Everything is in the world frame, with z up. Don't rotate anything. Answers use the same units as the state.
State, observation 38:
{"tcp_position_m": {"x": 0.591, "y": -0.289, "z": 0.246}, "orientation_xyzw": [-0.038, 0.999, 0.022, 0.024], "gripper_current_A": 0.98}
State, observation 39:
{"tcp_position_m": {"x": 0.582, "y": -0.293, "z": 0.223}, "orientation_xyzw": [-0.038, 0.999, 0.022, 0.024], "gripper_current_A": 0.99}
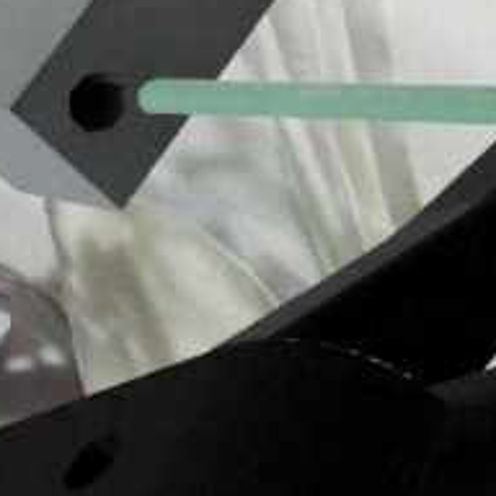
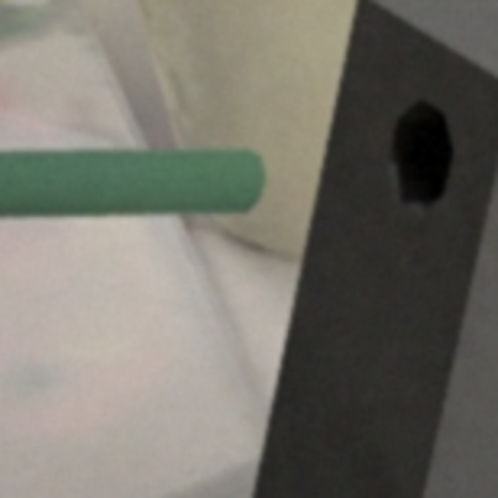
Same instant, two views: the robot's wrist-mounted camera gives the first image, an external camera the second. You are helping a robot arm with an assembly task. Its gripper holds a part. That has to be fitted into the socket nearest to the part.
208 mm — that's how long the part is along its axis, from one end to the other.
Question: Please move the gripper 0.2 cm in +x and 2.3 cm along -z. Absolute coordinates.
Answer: {"x": 0.584, "y": -0.293, "z": 0.200}
